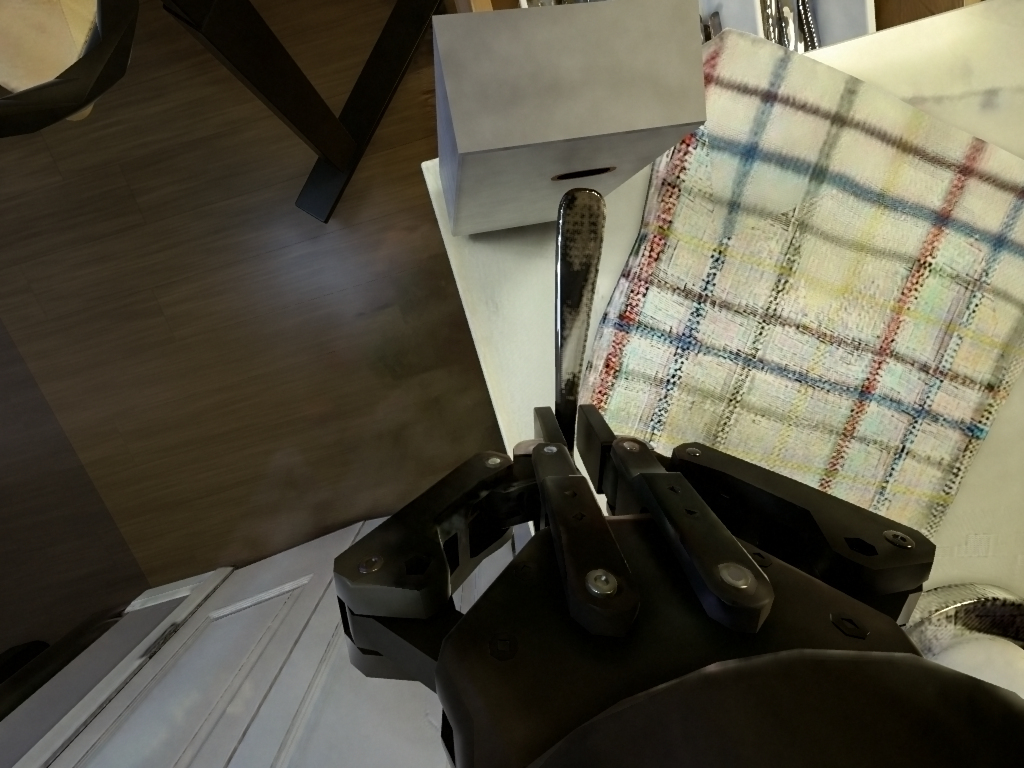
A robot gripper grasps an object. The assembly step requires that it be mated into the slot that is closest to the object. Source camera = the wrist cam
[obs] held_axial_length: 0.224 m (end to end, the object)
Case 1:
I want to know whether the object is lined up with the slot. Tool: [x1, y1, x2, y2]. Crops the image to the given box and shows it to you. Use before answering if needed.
[470, 160, 710, 400]
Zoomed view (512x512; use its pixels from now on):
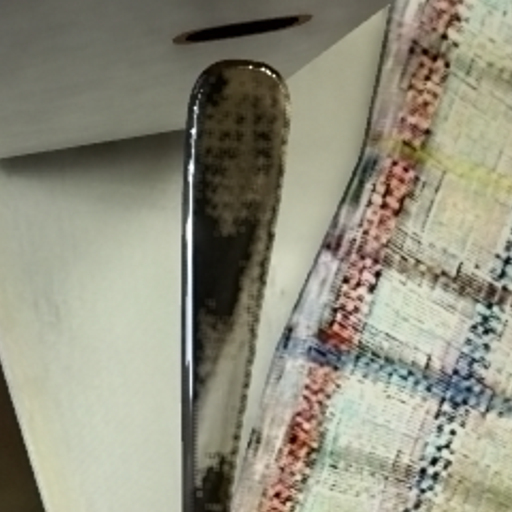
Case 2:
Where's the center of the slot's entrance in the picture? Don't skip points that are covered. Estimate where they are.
x=242, y=29
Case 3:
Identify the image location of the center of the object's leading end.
x=244, y=59
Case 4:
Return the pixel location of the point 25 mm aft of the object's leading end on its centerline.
x=231, y=208
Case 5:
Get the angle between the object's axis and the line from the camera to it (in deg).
78°
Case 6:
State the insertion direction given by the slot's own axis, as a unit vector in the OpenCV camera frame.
[-0.18, -0.96, -0.21]
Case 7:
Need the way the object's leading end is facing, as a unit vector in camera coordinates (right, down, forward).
[0.05, -0.96, -0.26]
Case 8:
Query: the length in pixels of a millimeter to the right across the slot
5.9
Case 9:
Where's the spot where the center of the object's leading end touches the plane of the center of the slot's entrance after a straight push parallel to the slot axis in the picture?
x=240, y=27
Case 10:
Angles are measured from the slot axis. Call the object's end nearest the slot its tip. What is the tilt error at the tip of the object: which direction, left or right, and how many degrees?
Right, 13°
